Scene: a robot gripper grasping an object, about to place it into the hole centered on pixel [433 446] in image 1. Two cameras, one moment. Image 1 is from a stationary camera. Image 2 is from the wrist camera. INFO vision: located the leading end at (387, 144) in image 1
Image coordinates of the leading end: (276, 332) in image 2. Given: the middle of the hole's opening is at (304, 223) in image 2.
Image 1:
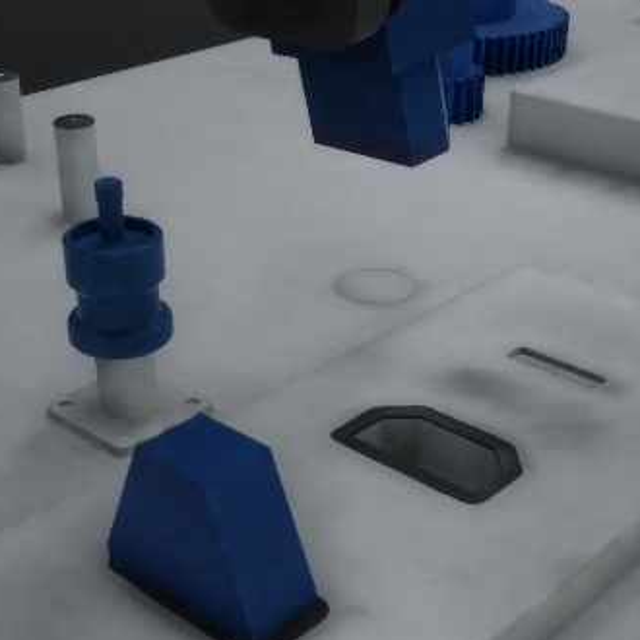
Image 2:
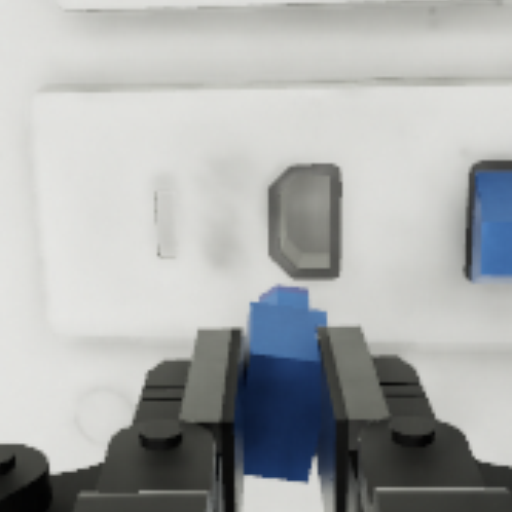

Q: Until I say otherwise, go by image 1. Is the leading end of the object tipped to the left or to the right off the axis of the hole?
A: Right
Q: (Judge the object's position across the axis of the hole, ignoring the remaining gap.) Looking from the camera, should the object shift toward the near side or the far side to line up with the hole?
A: Near side
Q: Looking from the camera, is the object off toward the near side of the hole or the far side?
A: Far side
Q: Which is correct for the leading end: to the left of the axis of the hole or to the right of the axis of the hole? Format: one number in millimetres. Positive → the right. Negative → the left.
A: -7
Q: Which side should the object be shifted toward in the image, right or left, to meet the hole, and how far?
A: Right, 7 mm
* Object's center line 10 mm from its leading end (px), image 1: (372, 56)
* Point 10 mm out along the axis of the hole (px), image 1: (437, 374)
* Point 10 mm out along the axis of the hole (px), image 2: (300, 235)
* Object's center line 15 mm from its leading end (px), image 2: (278, 377)
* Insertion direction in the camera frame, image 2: [0.16, -0.35, 0.92]
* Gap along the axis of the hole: 35 mm
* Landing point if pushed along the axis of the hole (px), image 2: (295, 274)
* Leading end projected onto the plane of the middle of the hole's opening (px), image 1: (377, 411)
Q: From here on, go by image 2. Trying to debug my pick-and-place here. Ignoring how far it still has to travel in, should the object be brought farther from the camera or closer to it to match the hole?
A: Closer
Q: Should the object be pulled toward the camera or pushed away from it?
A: pulled
